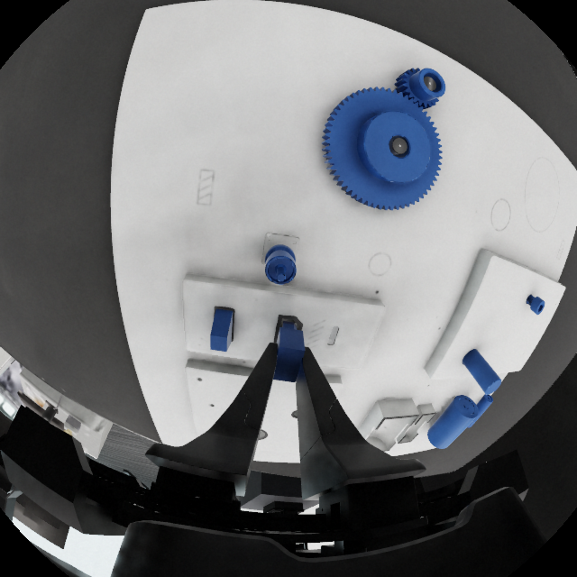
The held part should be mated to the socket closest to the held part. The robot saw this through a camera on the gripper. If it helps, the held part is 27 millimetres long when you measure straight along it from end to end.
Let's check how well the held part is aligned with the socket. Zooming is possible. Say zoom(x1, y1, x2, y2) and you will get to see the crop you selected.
zoom(240, 290, 340, 390)
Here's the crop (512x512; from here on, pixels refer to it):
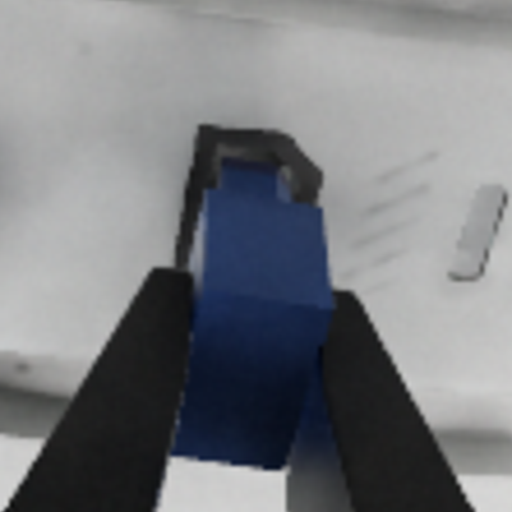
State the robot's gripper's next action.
Swing the held part's tail end 3° away from the camera, pivoting on its leading end. Move the held part 2 mm away from the camera. Then push it straight in.
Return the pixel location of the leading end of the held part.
x=242, y=225
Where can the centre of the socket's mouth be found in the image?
x=247, y=216
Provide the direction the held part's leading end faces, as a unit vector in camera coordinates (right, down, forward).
[-0.01, -0.40, 0.92]
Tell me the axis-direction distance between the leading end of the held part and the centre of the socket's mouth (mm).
4 mm
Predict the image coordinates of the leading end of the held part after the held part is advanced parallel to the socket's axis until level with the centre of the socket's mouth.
x=241, y=205
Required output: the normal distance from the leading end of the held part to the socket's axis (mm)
2 mm
